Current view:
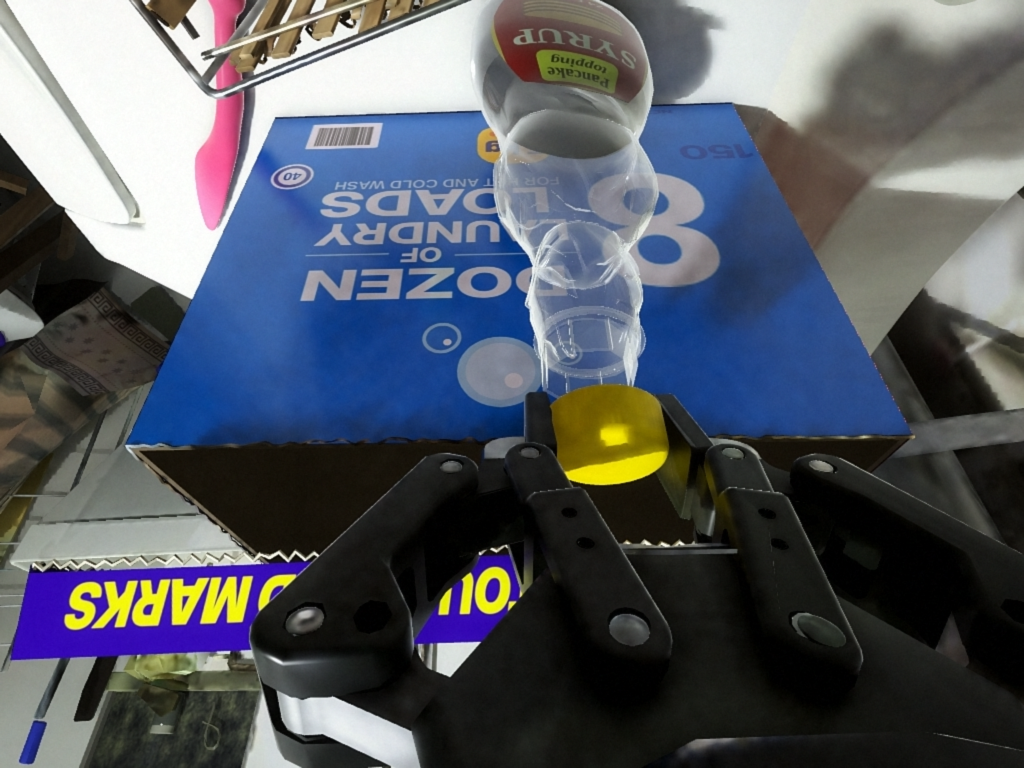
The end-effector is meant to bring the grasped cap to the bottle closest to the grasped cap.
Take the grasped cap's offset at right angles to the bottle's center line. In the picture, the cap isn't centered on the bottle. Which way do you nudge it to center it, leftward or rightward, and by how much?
Leftward, 2.7 mm
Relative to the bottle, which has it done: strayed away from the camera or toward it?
away
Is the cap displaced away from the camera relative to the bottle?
Yes
